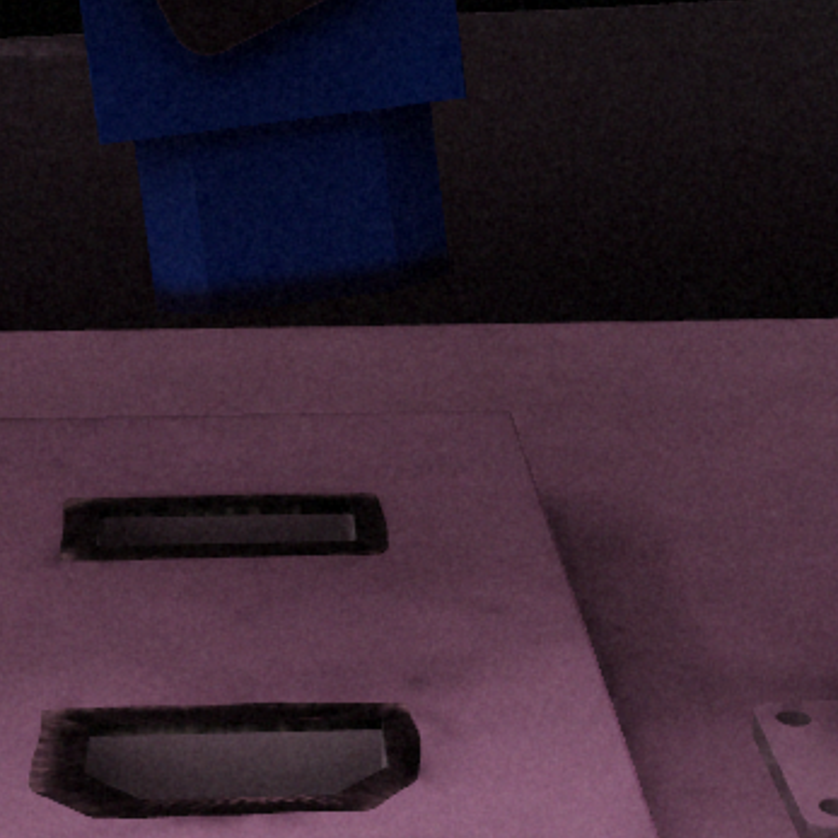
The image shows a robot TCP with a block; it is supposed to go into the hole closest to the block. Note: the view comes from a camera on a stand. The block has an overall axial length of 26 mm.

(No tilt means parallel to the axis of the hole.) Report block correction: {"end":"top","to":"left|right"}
{"end":"top","to":"right"}

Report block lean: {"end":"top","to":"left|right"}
{"end":"top","to":"left"}

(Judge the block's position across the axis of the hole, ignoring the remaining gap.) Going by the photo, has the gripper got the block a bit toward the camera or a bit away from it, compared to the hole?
A bit away from the camera, 6 mm.

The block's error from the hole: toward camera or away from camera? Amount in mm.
Away from camera, 6 mm.

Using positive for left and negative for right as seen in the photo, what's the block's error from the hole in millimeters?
-4 mm

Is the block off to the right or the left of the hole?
It's off to the right.

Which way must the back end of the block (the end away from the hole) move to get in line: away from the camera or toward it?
Toward it

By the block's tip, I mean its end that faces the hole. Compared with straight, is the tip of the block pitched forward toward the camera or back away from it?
The tip is pitched forward toward the camera.

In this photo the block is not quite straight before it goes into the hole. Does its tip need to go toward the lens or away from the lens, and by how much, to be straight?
Away from the lens, 7°
